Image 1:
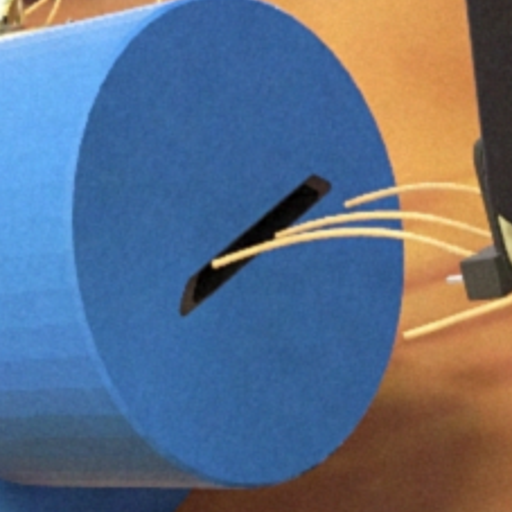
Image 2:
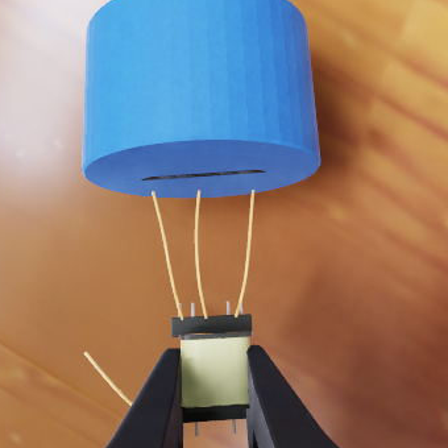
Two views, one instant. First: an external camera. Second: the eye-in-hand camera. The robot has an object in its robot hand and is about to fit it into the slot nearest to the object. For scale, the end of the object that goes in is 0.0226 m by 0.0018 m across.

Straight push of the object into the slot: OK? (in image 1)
No. Turn the object 13 degrees counterclockwise, as seen from its tail end. Then slide it straight in.

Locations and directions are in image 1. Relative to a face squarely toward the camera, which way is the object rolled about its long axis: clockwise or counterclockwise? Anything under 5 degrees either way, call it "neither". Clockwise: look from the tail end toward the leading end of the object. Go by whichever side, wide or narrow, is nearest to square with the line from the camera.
Counterclockwise

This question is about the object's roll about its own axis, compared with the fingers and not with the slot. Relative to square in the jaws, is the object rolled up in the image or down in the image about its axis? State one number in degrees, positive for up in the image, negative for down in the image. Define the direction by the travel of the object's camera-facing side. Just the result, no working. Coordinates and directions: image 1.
5
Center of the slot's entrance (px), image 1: (256, 238)
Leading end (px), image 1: (282, 232)
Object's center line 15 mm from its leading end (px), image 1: (397, 216)
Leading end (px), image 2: (203, 190)
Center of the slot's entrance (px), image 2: (202, 174)
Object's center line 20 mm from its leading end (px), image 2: (207, 284)
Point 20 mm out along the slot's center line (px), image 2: (205, 267)
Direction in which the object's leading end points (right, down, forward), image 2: [-0.05, -0.95, 0.30]
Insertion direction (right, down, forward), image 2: [-0.04, -0.96, 0.28]
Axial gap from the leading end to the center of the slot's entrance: 3.6 mm
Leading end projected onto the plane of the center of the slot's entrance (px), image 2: (203, 174)
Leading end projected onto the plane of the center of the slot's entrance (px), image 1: (256, 235)

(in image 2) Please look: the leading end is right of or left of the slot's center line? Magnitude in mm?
0.2 mm right
